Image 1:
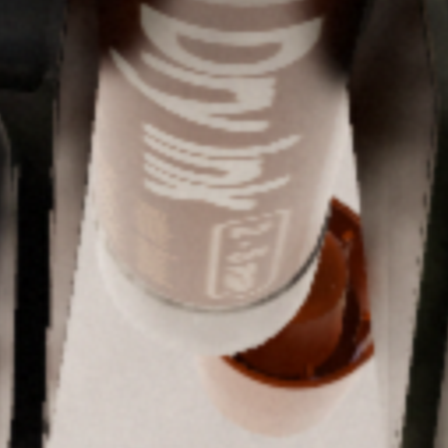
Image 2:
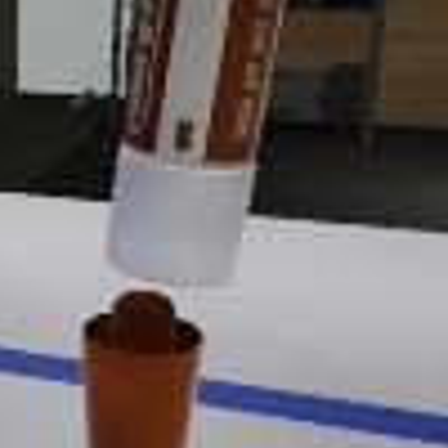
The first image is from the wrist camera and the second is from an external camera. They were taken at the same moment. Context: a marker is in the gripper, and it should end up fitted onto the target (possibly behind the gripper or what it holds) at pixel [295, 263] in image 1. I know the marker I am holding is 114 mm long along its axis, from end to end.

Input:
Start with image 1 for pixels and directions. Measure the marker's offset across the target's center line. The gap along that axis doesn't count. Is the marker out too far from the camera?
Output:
No
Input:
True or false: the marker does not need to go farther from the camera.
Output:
False
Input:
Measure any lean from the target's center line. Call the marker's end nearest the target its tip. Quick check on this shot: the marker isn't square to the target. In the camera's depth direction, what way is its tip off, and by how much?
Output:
Away from the camera, 5°
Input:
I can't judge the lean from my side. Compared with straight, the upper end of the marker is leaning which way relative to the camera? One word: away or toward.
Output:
toward
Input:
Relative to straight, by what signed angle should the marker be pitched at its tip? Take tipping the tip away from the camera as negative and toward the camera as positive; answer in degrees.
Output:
+5°
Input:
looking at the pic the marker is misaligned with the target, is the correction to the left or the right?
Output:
to the right
